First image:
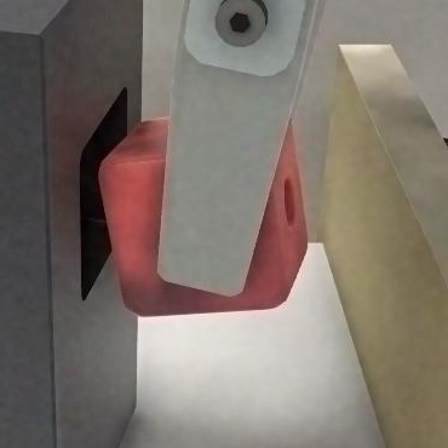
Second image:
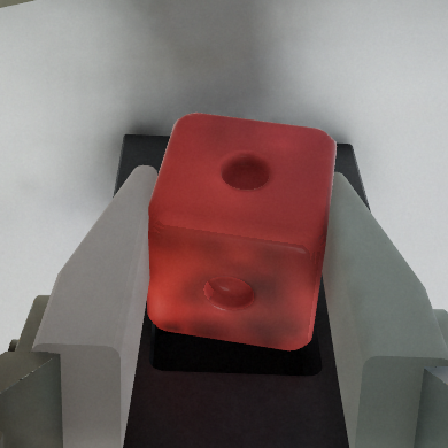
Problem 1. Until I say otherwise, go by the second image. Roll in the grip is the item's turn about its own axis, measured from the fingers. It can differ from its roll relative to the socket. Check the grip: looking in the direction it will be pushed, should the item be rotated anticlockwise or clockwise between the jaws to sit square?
It should be rotated anticlockwise between the jaws.
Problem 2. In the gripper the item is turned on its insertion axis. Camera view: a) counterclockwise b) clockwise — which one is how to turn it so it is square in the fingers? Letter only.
a
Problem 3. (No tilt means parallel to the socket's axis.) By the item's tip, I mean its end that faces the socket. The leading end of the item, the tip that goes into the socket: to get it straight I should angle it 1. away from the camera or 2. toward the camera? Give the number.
2
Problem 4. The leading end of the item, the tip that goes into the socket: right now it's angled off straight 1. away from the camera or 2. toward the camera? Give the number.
1
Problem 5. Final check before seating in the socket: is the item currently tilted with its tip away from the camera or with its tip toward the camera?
It is tilted with its tip 14° away from the camera.
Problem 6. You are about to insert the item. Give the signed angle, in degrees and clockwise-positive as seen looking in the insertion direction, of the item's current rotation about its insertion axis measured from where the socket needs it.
+10°
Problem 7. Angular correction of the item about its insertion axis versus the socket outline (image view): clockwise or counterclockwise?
counterclockwise
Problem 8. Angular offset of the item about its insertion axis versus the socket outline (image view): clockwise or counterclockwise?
clockwise
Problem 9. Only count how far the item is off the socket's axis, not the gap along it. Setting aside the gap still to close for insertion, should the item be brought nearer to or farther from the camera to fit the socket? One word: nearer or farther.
nearer
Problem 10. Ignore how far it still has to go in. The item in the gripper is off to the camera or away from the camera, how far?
Away from the camera, 4.5 mm.
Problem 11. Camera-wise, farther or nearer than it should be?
Farther
